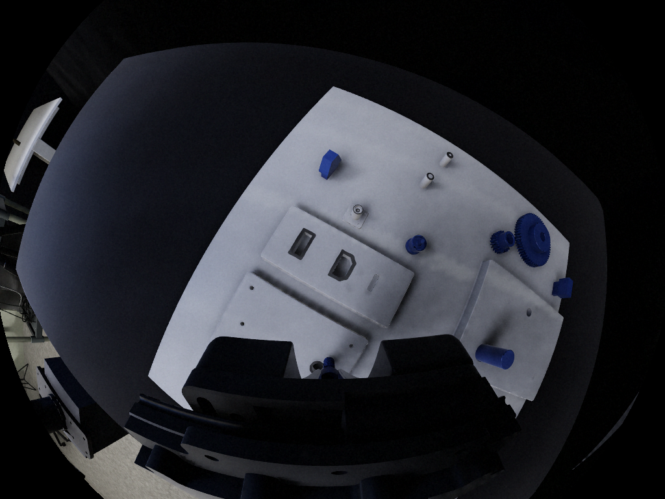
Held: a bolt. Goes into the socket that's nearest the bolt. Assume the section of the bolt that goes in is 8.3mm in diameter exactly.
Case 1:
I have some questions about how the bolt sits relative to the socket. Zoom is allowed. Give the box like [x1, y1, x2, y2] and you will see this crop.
[270, 330, 370, 430]
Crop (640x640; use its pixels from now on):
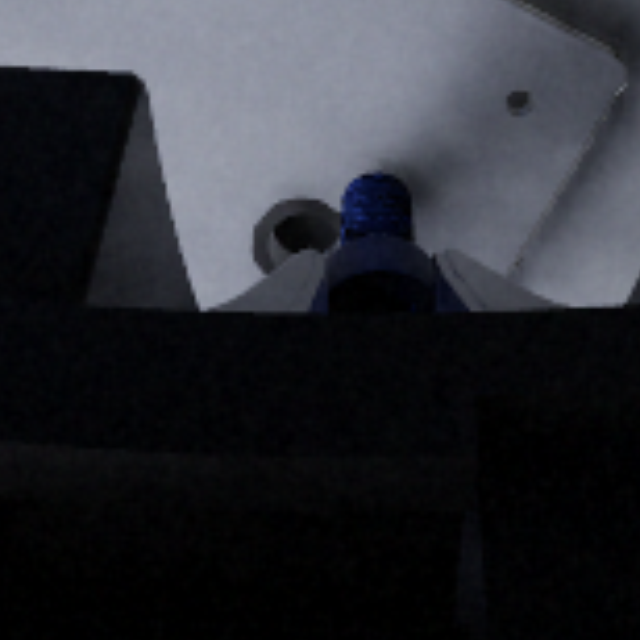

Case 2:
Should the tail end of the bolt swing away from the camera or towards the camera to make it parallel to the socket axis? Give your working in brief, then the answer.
If it were straight, the bolt would be seen about 16° from end-on
It's seen about 28° from end-on
Its tail end leans 28 - 16 = 12° away from the camera, so its leading end points towards the camera
So: towards

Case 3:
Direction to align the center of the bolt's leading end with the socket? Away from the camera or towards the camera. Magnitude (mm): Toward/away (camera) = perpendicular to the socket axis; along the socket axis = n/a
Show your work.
Leading end at [376, 199], socket at [304, 247]
Gap along the axis ≈ 1.2 mm
Pushed straight in, it lands at [376, 197]
Its miss has a component of 51.2 px towards the camera
Scale that way ≈ 7.62 px/mm
Offset = 51.2 / 7.62 = 6.7 mm
So: away, 6.7 mm

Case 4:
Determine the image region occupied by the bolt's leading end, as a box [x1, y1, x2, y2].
[341, 169, 411, 229]

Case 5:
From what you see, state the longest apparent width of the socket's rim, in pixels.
73 px

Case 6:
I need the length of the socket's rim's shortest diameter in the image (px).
66 px

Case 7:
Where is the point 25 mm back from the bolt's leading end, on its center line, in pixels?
[380, 305]

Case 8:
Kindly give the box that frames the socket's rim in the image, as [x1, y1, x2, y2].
[267, 213, 340, 279]

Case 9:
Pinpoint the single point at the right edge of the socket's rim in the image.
[340, 247]

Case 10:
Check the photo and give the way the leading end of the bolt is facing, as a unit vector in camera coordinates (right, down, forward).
[-0.03, -0.01, 1.00]

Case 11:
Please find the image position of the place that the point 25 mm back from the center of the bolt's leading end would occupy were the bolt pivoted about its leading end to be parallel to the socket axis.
[381, 262]
